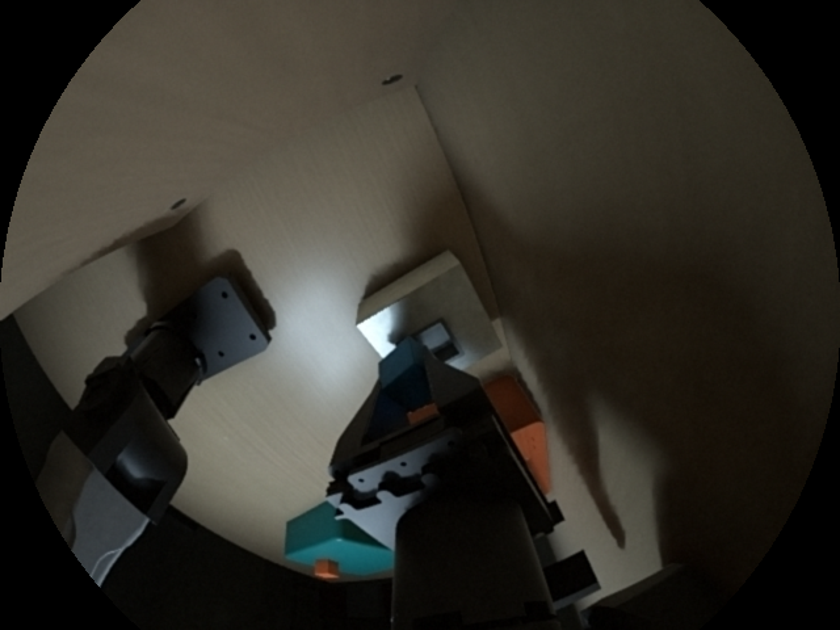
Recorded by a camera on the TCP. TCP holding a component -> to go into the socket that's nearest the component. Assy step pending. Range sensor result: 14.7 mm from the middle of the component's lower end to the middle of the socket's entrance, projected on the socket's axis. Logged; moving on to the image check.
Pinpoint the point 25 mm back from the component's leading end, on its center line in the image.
(412, 385)
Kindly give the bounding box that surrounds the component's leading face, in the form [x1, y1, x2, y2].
[377, 334, 438, 384]
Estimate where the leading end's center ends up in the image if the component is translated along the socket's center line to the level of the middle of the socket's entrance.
(406, 348)
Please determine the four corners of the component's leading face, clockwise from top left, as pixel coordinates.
(377, 362), (408, 334), (438, 358), (408, 384)
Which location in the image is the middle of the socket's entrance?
(431, 349)
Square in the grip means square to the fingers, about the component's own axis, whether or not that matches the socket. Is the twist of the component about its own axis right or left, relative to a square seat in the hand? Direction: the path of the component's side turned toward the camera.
Left
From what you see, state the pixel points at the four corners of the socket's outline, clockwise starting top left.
(400, 345), (440, 322), (460, 353), (422, 373)
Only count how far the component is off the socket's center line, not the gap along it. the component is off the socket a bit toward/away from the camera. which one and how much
toward, 5 mm
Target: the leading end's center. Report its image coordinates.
(408, 360)
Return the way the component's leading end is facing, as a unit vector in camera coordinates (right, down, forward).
[-0.14, -0.46, 0.87]
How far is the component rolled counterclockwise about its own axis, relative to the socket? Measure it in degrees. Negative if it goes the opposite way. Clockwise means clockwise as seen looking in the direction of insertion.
14
